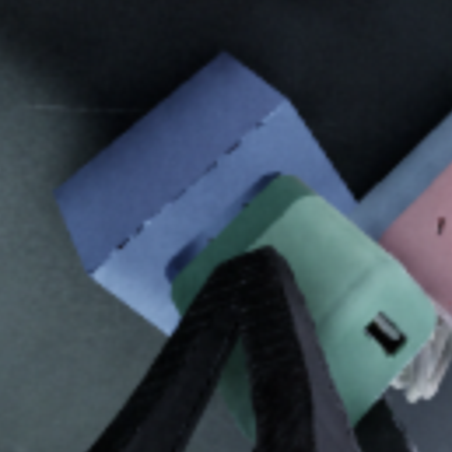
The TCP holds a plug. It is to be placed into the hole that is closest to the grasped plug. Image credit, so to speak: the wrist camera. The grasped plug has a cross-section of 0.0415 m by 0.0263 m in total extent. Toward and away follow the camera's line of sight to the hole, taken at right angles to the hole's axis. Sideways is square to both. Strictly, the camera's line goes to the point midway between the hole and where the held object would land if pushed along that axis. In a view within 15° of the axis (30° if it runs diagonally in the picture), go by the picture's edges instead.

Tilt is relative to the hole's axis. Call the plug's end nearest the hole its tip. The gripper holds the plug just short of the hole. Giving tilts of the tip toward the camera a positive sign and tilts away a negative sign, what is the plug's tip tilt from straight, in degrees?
-7°

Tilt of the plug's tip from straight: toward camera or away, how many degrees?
Away, 7°

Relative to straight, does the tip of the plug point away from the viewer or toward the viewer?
away

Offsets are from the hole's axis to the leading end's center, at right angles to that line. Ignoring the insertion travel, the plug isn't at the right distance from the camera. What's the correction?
Move it farther from the camera.
